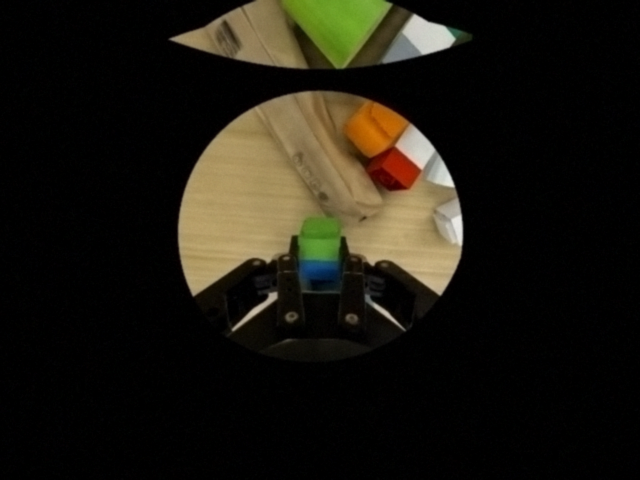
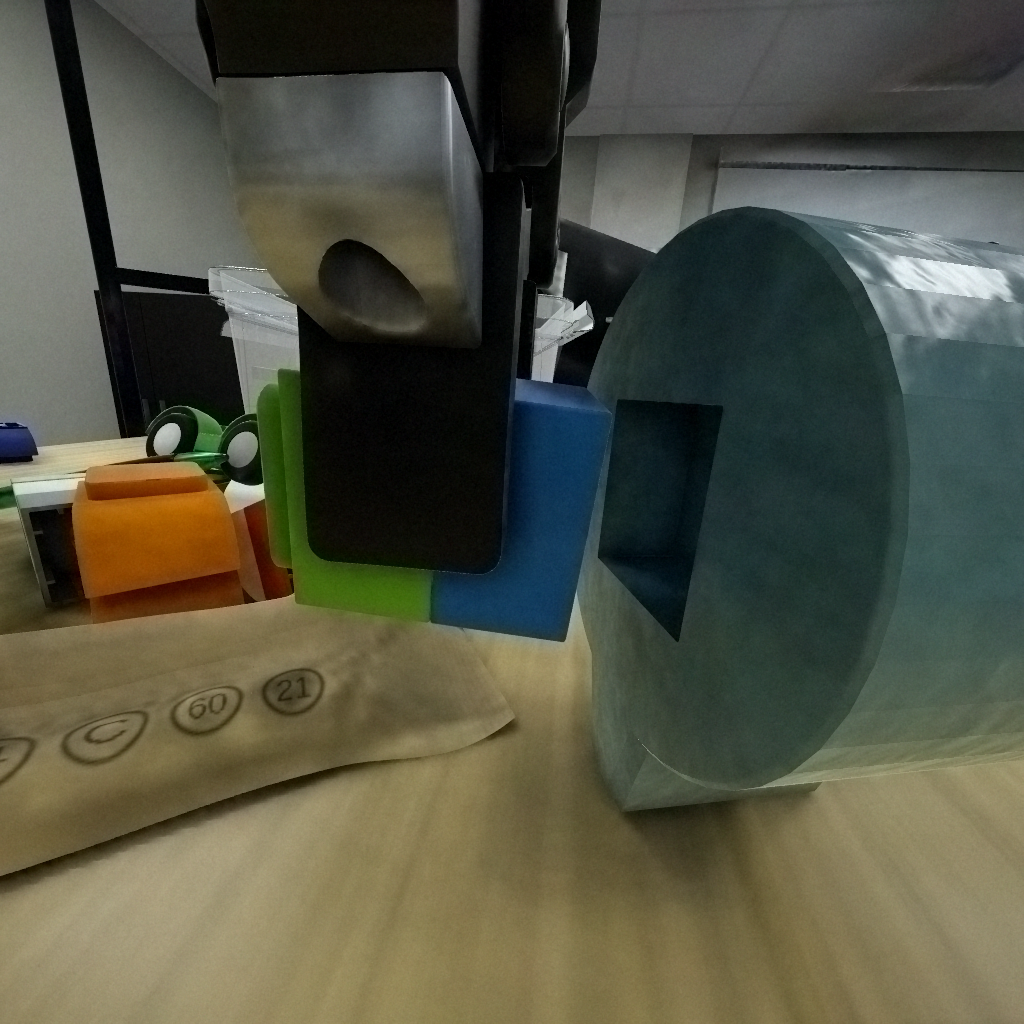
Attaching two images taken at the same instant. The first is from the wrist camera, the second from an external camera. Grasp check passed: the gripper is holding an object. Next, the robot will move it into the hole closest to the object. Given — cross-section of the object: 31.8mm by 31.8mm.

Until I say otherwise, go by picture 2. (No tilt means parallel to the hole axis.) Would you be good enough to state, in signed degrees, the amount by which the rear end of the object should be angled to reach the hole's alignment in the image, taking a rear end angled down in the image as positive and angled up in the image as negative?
+7°

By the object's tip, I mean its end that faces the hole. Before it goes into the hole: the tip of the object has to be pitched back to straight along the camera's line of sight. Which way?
Away from the lens

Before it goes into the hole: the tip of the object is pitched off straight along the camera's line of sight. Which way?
Toward the lens

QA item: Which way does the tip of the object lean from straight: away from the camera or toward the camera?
The tip leans 11° toward the camera.
